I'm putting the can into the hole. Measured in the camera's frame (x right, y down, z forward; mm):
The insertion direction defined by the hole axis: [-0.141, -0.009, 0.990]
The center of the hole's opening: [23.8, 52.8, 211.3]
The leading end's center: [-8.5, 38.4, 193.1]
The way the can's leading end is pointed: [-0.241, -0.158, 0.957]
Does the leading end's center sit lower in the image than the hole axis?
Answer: no
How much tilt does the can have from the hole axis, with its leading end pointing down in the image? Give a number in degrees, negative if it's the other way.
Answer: -8.6
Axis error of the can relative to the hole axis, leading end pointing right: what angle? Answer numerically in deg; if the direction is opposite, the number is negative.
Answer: -6.0
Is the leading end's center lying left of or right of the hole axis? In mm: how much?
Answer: left, 34.5 mm
